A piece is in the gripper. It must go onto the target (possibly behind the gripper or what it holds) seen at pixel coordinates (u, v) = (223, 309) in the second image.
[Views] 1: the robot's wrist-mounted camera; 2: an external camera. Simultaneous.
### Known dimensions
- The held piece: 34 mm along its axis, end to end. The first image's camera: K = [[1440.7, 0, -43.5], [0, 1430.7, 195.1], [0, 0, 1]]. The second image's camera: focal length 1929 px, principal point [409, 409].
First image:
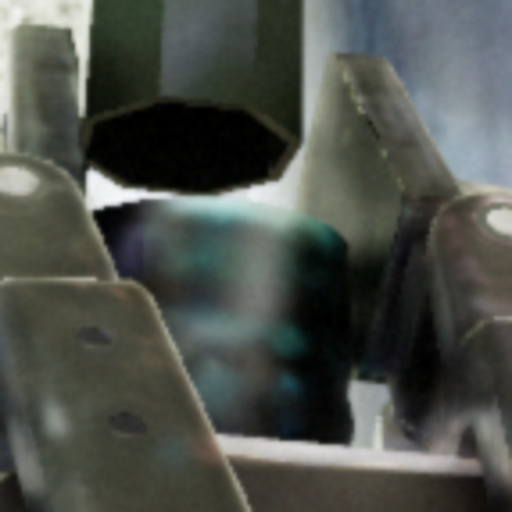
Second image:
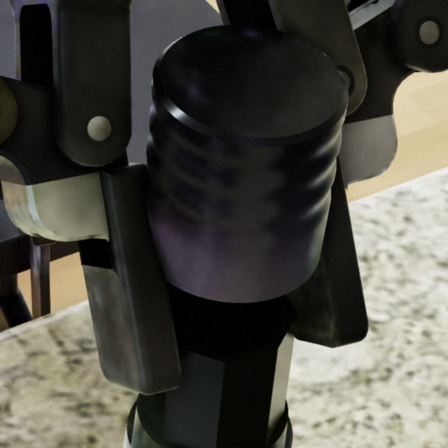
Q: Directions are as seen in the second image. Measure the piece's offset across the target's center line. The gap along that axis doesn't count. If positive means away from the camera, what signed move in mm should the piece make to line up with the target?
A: -2.9 mm
